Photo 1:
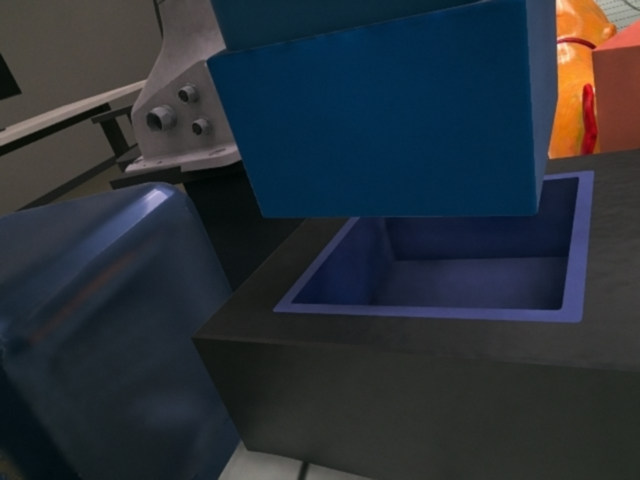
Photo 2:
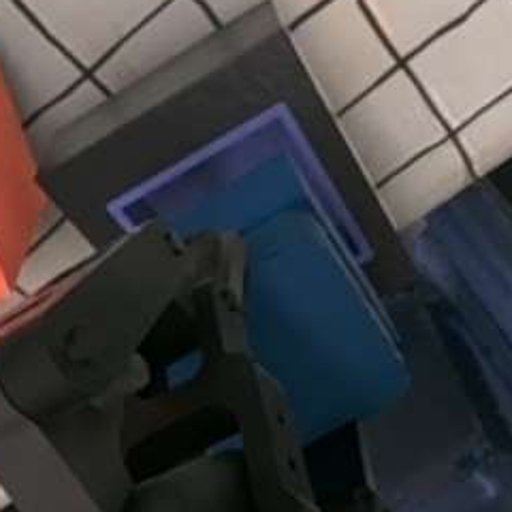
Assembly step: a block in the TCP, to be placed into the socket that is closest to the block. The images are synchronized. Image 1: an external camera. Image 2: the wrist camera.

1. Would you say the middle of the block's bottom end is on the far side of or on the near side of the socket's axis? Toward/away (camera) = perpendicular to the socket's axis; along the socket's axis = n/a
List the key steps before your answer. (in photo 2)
Photo 2: leading end at (253, 270), socket at (246, 232)
Photo 1: leading end at (418, 153), socket at (442, 236)
Let g be the gap along the axis, d the offset away from photo 2's camera, and s the offset to the right in photo 2
s ≈ 0.9 mm
In photo 2 it looks 13.1 mm out along the axis: 0.51 g + 0.86 d = 13.1
In photo 1 it looks 21.9 mm out along the axis: 0.89 g + 0.32 d - 0.32 s = 21.9
Solving: g = 24.7 mm, d = 0.6 mm
So: far side
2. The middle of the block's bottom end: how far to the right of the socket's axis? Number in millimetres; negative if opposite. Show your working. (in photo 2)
Leading end at (253, 270), socket at (246, 232)
Gap along the axis ≈ 24.7 mm
Pushed straight in, it lands at (248, 233)
Its miss has a component of 2.5 px right
Scale that way ≈ 2.74 px/mm
Offset = 2.5 / 2.74 = 0.9 mm
So: 0.9
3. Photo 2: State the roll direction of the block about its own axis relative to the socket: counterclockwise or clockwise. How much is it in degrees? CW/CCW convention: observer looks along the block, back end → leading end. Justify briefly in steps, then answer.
Across its leading end, its midline runs from (178, 316) to (332, 223)
Matched to the socket, that would run from (177, 315) to (332, 224)
So it's rolled about 1° counterclockwise
So: counterclockwise, 1°
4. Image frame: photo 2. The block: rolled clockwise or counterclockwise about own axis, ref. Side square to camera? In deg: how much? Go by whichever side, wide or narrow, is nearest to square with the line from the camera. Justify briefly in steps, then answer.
Across its leading end, its midline runs from (178, 316) to (332, 223)
Square to the camera, that would run from (164, 289) to (342, 251)
So it's rolled about 21° counterclockwise
So: counterclockwise, 21°
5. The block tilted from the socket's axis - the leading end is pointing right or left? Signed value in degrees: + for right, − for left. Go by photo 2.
-2
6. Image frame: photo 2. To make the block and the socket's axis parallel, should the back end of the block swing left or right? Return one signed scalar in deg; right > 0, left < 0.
-2
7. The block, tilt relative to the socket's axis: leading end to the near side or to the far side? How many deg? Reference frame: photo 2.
far side, 6°
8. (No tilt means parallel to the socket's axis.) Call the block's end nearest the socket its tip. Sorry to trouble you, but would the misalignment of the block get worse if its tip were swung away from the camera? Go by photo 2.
Yes
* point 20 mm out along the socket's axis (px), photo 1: (427, 169)
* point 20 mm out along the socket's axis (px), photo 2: (249, 261)
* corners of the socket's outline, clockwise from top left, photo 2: (119, 208), (279, 115), (362, 253), (218, 328)
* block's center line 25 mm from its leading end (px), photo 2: (261, 308)
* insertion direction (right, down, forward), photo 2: [-0.10, -0.56, 0.82]
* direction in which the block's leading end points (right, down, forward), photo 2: [-0.13, -0.46, 0.88]
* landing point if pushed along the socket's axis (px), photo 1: (438, 237)
